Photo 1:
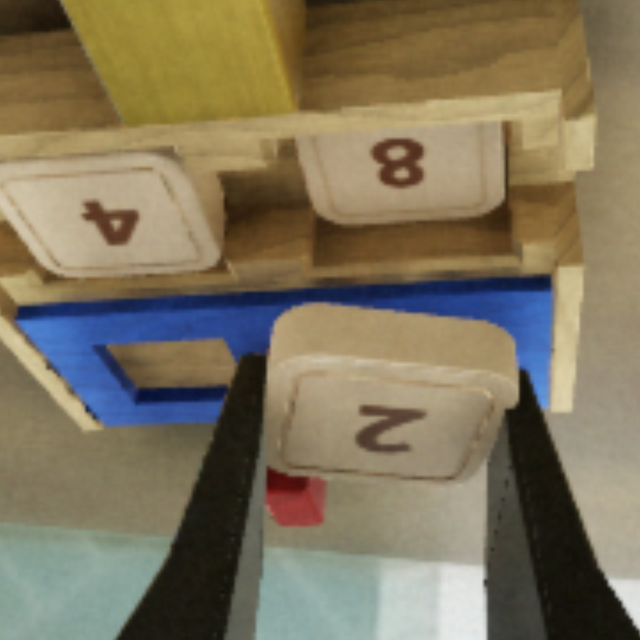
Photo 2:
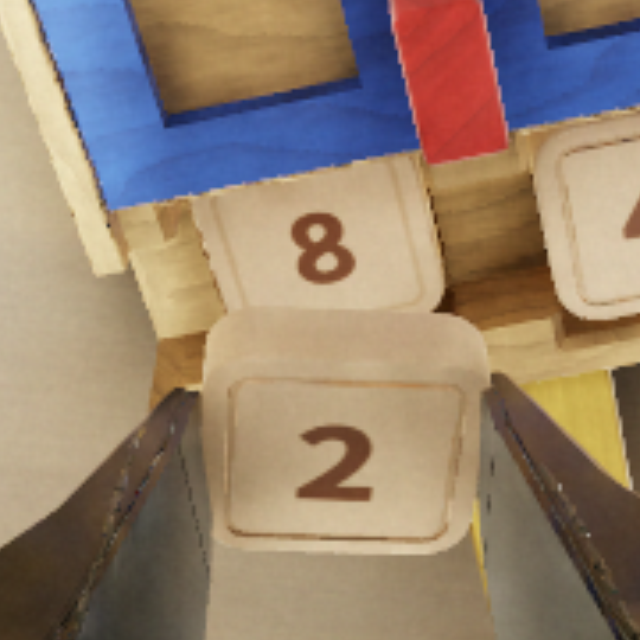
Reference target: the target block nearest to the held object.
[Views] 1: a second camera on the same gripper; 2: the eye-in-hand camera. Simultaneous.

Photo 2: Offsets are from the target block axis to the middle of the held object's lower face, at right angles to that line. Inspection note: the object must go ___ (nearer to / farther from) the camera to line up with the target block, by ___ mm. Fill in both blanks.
Farther from, 1.8 mm
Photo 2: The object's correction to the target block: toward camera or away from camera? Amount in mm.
Away from camera, 1.8 mm.
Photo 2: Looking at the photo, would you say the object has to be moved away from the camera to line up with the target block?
Yes
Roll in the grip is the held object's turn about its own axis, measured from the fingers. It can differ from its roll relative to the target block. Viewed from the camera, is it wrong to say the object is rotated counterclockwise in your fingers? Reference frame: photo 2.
Yes
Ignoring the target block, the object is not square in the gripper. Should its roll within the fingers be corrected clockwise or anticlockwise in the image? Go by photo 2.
Anticlockwise
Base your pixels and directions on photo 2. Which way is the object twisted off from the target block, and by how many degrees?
Clockwise, 17°
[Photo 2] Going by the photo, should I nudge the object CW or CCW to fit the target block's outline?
Nudge it 17° CCW.
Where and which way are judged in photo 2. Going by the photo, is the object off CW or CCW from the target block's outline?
It's off 17° CW.
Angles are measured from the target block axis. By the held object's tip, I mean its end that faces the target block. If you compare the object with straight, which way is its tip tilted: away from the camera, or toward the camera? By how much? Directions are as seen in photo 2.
Toward the camera, 5 degrees
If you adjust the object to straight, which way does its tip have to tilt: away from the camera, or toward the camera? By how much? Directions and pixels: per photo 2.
Away from the camera, 5 degrees
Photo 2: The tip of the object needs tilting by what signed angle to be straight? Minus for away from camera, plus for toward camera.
-5°
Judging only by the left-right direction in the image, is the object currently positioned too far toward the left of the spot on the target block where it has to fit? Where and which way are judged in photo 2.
No
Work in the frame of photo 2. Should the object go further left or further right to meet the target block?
left
